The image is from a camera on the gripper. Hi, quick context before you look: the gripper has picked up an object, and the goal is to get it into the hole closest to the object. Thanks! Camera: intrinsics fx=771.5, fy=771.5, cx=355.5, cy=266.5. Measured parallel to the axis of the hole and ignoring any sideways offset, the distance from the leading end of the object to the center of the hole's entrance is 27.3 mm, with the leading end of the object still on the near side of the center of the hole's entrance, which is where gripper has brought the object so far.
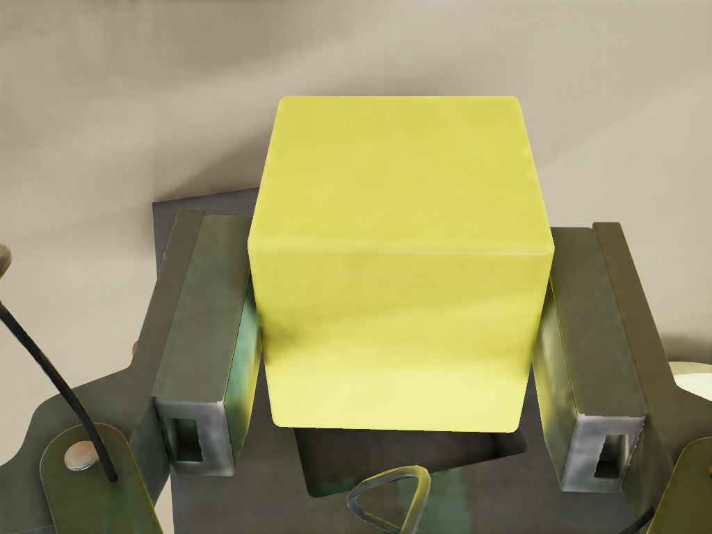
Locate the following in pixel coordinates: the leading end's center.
(394, 344)
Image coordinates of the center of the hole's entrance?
(391, 389)
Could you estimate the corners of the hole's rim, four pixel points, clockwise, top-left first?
(273, 337), (456, 303), (530, 451), (309, 499)
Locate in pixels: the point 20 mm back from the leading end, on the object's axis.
(396, 278)
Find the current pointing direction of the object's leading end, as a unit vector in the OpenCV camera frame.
[0.02, 0.75, 0.66]
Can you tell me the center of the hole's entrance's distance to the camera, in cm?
20.1 cm
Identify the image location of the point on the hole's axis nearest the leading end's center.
(393, 312)
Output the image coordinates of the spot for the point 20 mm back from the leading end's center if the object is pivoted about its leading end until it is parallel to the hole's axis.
(396, 277)
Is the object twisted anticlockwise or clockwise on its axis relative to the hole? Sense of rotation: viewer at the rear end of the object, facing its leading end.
Clockwise
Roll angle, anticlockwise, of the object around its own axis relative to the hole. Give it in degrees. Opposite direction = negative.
-16
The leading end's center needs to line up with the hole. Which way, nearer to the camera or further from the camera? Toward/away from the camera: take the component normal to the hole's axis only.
Further
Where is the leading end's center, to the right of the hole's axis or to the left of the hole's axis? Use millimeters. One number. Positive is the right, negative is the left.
0.5
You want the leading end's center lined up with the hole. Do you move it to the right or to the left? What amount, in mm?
0.5 mm left
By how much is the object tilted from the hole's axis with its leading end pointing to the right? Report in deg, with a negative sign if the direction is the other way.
0
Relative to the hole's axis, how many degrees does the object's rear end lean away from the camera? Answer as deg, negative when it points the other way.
-1
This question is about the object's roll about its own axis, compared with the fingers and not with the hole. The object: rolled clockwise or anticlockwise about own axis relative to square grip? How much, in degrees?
0 degrees
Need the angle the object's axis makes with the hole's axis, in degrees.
1
